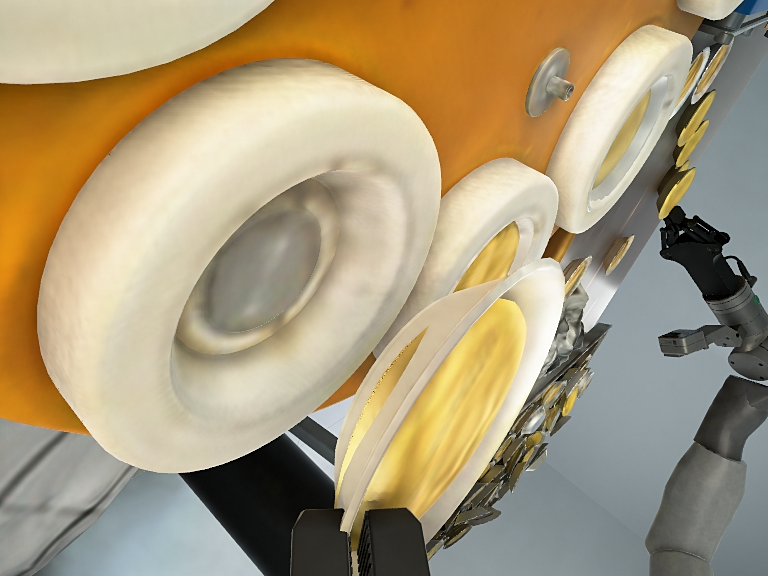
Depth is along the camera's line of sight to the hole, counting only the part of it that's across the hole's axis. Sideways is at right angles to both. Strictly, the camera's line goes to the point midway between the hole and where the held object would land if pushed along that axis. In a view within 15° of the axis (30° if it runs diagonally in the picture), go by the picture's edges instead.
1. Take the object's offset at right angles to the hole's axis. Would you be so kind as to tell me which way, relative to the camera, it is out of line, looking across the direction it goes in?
Toward the camera
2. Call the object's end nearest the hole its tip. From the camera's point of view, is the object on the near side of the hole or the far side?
The near side.
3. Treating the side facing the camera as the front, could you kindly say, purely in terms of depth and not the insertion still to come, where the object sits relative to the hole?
In front of it
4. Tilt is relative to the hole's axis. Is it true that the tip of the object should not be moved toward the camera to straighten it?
No
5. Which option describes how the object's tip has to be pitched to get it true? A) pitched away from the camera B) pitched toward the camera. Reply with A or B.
B
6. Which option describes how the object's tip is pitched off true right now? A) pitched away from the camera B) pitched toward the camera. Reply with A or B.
A
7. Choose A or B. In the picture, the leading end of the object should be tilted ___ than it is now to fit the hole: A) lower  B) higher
B
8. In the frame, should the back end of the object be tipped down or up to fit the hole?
down
